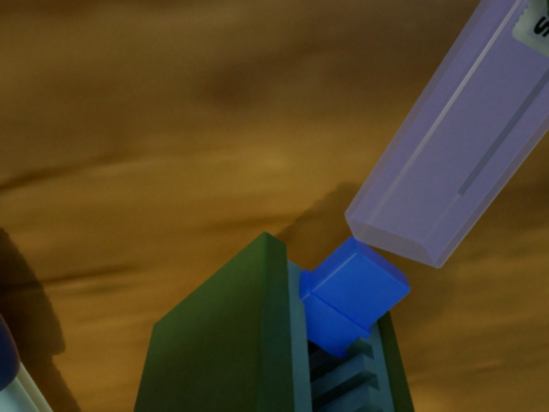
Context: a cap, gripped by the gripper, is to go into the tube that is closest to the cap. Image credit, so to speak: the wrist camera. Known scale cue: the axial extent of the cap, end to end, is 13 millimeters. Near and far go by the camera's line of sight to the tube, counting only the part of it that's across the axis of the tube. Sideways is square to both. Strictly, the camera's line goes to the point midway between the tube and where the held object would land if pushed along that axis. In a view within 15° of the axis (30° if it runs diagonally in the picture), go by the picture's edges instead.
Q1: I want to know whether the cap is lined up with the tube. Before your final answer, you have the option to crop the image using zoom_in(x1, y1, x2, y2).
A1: zoom_in(240, 140, 470, 370)
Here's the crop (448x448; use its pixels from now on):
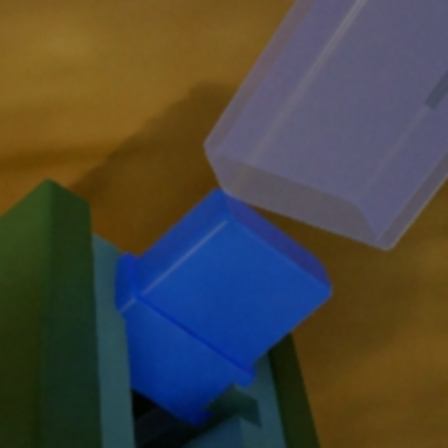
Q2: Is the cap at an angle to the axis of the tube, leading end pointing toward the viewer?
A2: No
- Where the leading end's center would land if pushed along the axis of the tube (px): (327, 168)
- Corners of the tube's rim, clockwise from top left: (210, 150), (355, 202), (382, 244), (230, 193)
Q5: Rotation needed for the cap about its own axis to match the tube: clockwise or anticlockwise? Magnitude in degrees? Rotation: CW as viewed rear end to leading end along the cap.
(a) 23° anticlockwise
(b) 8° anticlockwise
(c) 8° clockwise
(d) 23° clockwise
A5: c
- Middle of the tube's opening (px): (296, 198)
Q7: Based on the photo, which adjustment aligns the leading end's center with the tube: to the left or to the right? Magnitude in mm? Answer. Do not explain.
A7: 0 mm
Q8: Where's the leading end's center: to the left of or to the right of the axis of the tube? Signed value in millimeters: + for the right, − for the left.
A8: 0
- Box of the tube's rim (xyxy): [210, 150, 382, 244]
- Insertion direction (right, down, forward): [0.45, -0.78, -0.43]
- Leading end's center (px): (277, 238)
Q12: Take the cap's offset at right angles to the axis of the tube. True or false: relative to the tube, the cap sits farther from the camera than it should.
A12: True
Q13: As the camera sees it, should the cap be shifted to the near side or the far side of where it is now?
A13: the near side
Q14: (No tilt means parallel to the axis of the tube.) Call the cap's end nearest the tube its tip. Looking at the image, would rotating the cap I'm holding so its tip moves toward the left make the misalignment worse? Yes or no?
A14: No
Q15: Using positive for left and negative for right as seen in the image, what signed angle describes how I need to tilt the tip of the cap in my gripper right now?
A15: 12°
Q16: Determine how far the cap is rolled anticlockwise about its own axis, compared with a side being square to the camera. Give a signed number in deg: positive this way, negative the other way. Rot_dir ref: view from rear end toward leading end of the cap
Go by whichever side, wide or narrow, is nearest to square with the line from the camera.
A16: -34
